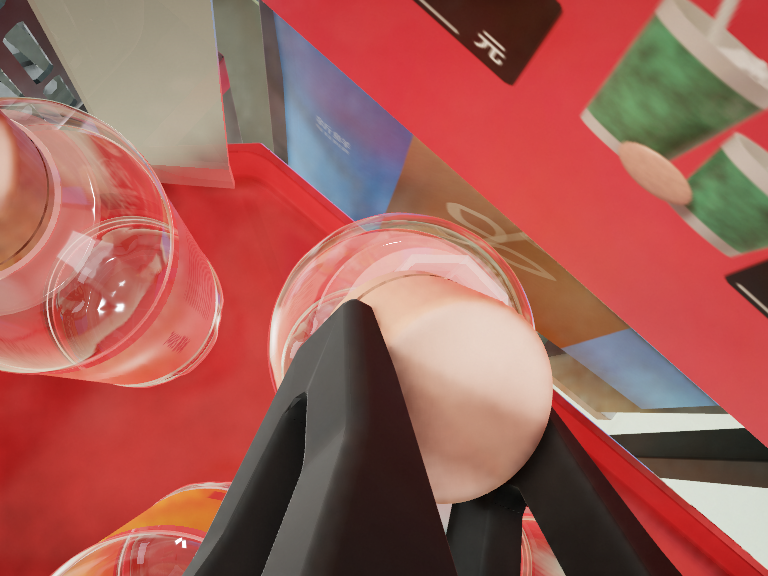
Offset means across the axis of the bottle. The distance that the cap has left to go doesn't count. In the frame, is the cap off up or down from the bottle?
down
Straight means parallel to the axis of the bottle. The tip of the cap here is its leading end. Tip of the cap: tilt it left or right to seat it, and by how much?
Right by 16°
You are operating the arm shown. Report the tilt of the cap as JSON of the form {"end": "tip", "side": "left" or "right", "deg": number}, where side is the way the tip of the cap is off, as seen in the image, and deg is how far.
{"end": "tip", "side": "left", "deg": 16}
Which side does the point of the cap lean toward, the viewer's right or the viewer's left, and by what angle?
The viewer's left, 16°
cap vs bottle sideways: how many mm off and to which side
7 mm, left
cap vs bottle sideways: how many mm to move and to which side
7 mm, right
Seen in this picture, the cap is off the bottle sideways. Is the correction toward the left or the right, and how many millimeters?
Toward the right, 7 mm
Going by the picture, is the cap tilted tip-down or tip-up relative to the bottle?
tip-up
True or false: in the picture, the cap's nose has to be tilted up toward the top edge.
False
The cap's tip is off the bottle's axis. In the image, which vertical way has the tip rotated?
Up
